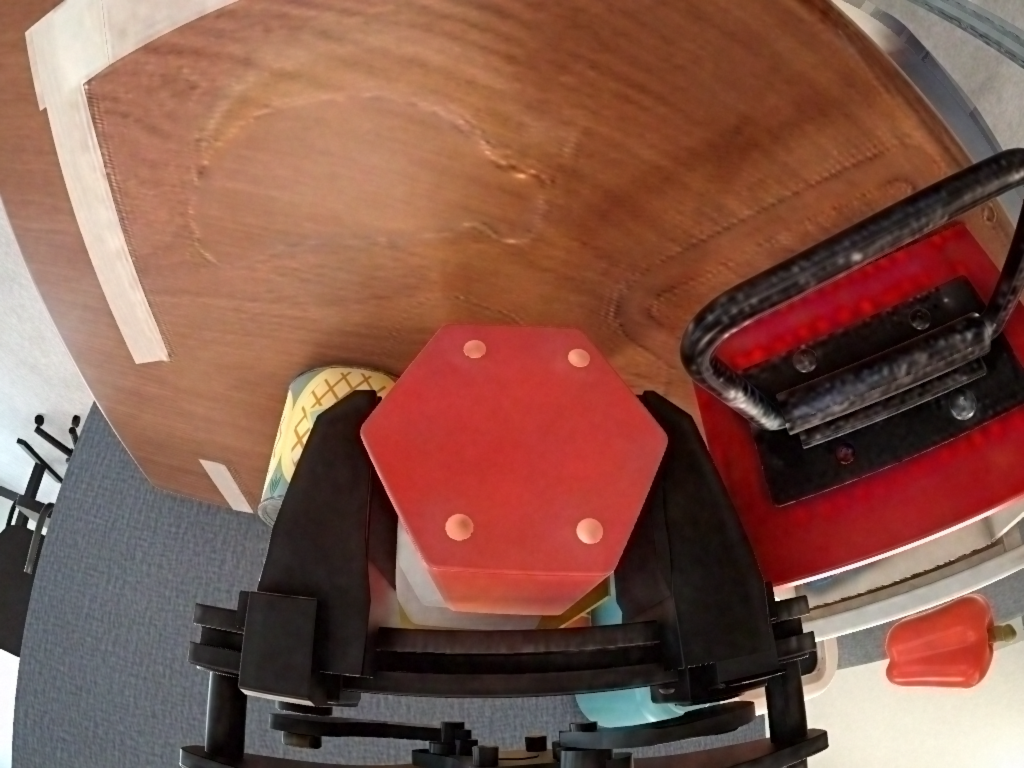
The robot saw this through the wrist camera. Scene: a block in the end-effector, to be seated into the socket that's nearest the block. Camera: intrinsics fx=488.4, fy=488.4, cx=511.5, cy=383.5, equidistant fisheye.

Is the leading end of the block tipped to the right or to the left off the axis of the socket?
left
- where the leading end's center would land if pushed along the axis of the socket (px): (509, 527)

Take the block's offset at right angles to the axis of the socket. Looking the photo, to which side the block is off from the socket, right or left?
Right

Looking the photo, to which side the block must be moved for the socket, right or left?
Left
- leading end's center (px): (504, 525)

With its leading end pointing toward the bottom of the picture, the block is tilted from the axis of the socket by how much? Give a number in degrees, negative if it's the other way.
13
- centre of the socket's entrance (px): (469, 526)
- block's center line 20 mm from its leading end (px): (509, 489)

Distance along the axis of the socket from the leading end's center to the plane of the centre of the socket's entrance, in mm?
Unclear from nearly end-on: about 2 to 14 mm. A look from the side would settle it.
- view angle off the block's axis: 17°
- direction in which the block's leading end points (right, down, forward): [-0.06, 0.56, 0.83]
